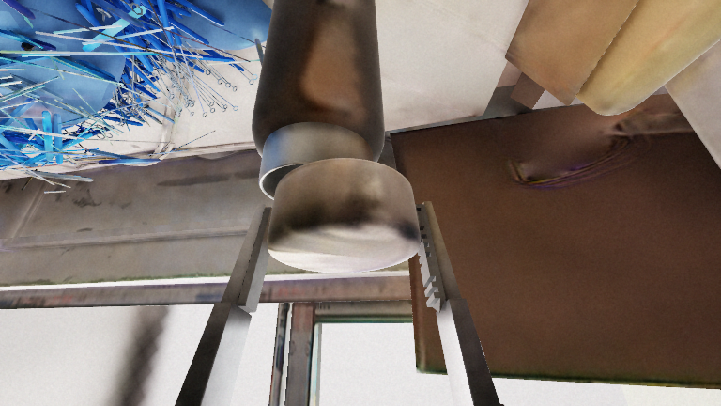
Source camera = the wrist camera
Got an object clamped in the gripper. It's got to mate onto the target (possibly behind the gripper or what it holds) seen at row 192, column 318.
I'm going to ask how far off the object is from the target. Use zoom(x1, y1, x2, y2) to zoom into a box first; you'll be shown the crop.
zoom(250, 50, 520, 320)
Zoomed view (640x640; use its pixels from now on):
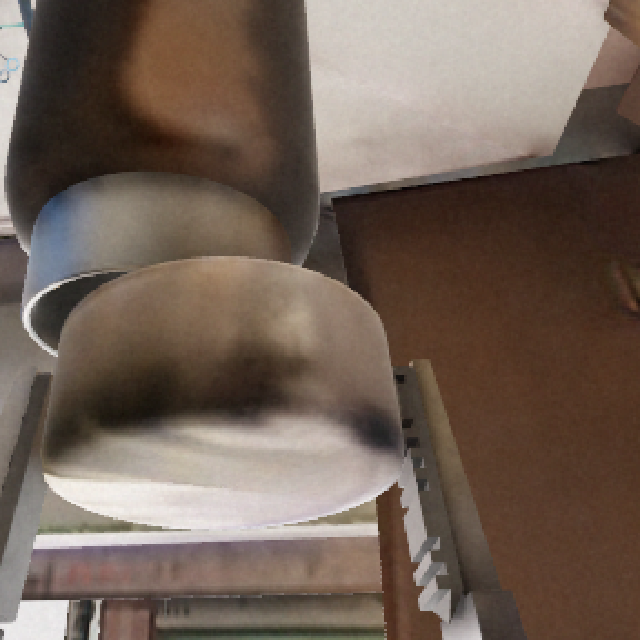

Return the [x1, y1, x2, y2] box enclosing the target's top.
[19, 266, 293, 383]

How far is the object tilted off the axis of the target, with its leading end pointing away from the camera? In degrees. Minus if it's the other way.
+8.4

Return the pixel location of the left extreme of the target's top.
(23, 333)

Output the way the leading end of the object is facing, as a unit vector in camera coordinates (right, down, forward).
[-0.04, -0.86, 0.51]

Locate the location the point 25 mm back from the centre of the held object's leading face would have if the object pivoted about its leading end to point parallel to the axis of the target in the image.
(226, 480)

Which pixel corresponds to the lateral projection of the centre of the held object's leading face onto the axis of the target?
(161, 368)

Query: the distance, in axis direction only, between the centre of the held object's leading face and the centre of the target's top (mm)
7 mm

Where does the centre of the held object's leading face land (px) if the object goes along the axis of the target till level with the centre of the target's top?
(226, 332)

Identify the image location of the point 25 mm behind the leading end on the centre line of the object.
(226, 475)

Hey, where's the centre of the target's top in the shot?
(163, 337)

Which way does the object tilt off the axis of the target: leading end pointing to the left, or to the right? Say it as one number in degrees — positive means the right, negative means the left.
+0.2

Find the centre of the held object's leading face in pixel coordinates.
(226, 363)

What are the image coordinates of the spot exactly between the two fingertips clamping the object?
(226, 384)

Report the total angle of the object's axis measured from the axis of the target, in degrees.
8.4 degrees
